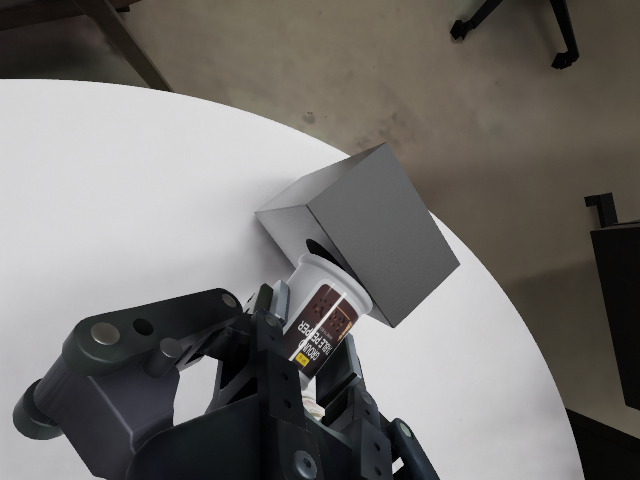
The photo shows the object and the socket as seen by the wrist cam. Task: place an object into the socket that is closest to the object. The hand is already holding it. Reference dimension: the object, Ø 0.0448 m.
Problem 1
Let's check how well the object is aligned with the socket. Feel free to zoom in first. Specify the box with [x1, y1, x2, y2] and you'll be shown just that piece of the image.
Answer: [240, 210, 460, 430]
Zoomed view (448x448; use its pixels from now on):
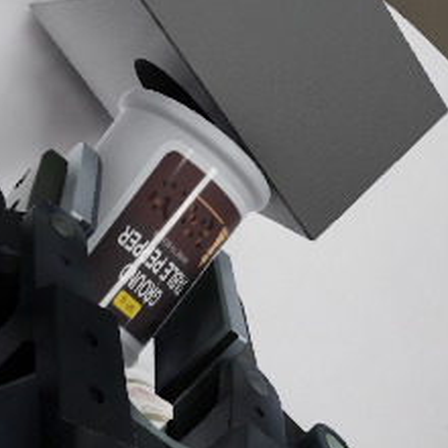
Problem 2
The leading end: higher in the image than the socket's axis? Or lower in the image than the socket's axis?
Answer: lower
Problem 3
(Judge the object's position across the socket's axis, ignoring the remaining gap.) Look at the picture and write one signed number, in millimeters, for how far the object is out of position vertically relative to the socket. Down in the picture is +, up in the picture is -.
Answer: +5.7 mm
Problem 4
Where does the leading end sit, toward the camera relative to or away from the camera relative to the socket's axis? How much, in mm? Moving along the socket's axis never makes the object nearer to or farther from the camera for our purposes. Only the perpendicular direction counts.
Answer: Hard to tell from this view: somewhere between 16.0 mm toward and 4.0 mm toward. I'd look again from closer, or from another side.
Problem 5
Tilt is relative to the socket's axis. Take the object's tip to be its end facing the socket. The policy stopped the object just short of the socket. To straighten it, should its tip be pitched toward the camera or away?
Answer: Its tip should be pitched toward the camera.
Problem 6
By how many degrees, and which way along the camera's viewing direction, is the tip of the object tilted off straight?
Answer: 3.9° away from the camera
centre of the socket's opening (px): (188, 123)
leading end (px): (197, 144)
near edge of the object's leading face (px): (218, 126)
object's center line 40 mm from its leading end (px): (96, 275)
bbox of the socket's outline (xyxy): [134, 58, 246, 187]
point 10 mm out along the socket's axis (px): (160, 147)
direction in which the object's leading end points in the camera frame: [0.61, -0.73, 0.32]
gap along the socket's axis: 4.8 mm
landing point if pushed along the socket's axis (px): (211, 132)
